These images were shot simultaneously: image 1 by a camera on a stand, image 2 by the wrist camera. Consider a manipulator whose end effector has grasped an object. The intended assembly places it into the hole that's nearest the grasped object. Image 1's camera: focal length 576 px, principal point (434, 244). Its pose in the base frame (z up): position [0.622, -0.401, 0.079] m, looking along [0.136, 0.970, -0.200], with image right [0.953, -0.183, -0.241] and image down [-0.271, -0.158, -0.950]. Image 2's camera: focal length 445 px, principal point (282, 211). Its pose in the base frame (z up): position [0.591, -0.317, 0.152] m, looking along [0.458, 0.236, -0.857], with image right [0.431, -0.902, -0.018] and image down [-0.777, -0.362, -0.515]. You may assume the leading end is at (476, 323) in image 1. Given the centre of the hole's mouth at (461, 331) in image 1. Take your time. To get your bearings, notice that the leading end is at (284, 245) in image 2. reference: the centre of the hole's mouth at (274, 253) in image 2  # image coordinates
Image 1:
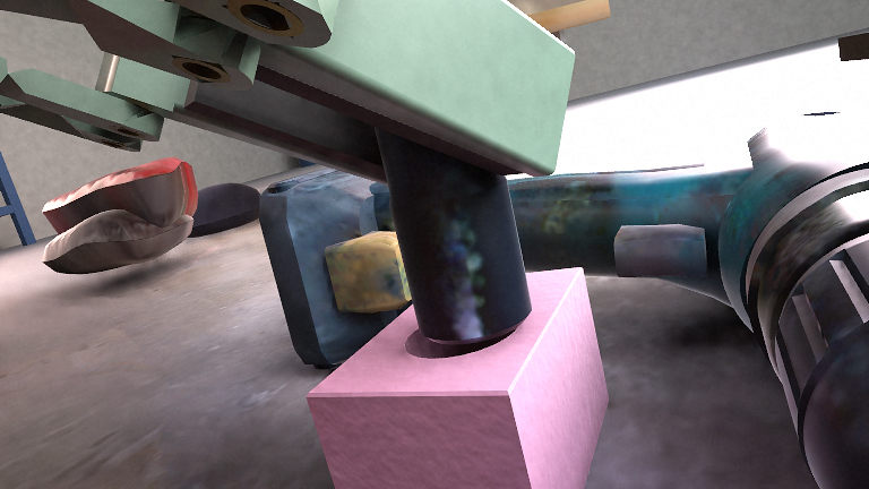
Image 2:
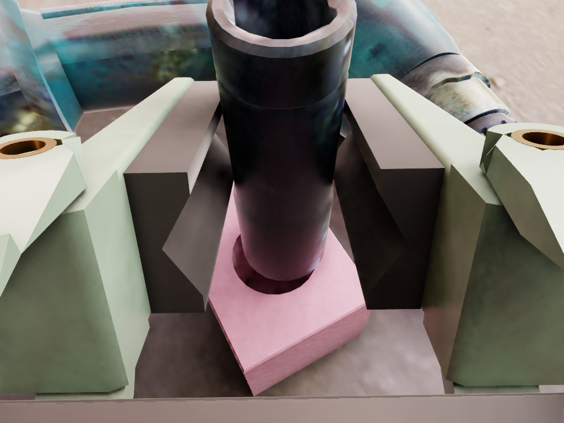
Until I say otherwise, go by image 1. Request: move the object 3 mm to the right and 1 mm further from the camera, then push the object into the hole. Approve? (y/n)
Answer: No. That move goes the wrong way. Shift the object 3 mm to the left and 1 mm further from the camera. Then push it straight in.
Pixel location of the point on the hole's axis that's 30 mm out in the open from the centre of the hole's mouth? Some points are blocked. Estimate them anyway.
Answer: (426, 191)
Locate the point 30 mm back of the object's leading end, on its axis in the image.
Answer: (445, 180)
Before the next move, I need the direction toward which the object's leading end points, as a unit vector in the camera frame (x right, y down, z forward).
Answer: [0.22, 0.96, 0.19]
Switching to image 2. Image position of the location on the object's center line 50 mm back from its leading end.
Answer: (282, 122)
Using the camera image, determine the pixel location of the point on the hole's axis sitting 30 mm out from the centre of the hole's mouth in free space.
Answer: (270, 197)
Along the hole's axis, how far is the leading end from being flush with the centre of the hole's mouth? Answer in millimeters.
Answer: 1 mm
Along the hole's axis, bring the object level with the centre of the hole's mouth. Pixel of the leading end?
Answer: (284, 246)
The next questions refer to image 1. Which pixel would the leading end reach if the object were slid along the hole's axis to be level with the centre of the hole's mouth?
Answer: (477, 329)
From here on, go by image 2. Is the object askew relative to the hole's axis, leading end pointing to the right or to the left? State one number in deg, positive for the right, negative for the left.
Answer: -1
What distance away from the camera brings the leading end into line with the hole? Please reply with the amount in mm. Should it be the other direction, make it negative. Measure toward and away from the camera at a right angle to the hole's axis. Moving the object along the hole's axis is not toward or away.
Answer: -2
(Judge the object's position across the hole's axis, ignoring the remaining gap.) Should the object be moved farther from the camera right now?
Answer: No
